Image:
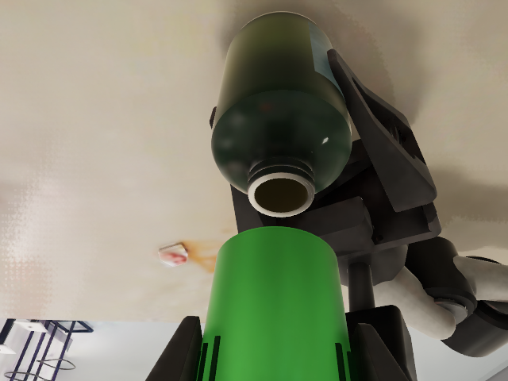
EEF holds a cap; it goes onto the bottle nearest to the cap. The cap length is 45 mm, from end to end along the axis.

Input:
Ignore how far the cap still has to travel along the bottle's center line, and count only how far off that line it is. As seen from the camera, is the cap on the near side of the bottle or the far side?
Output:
near
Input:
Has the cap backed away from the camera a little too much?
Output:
No
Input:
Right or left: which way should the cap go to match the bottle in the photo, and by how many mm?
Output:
Right, 1.8 mm
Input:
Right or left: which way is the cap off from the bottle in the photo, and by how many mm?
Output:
Left, 1.8 mm
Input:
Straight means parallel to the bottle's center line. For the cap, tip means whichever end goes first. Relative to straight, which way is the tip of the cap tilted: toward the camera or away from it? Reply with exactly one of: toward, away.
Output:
away
